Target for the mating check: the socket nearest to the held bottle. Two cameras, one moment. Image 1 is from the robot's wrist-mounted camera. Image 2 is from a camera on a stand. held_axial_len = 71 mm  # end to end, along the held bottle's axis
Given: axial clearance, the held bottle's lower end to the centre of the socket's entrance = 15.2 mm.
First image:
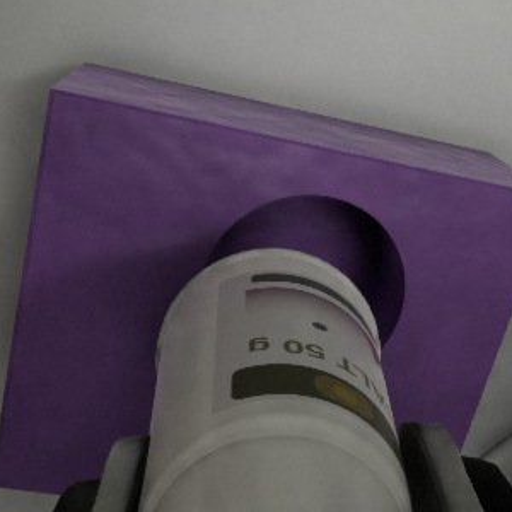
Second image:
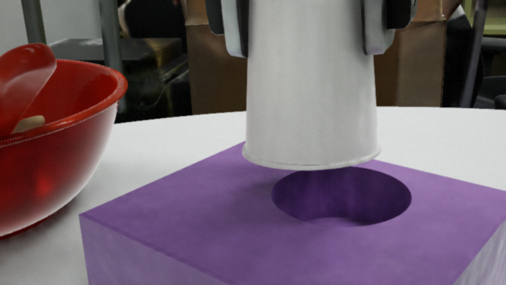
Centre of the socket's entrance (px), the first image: [302, 296]
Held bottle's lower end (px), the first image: [268, 355]
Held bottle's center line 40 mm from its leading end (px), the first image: [271, 484]
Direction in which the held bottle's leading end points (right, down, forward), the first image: [-0.02, -0.21, 0.98]
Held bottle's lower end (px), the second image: [311, 152]
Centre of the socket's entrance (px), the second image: [340, 192]
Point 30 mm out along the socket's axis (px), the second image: [343, 108]
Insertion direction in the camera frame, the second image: [0.02, 0.94, 0.35]
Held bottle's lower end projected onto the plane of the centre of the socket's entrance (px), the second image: [310, 194]
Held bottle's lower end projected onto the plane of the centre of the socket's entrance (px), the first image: [263, 318]
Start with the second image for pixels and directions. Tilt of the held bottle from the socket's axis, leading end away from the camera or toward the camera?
Toward
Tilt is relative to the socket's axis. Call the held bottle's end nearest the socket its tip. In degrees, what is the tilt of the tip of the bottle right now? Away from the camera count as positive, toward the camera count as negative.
-6°
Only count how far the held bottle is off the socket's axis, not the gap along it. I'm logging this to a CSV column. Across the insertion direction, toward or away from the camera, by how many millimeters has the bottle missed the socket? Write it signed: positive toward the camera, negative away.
2.0
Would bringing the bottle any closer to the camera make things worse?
Yes
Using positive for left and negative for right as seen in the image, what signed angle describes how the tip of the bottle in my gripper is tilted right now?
-2°
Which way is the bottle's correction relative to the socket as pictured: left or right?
Right
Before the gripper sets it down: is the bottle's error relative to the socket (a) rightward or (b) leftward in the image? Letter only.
b
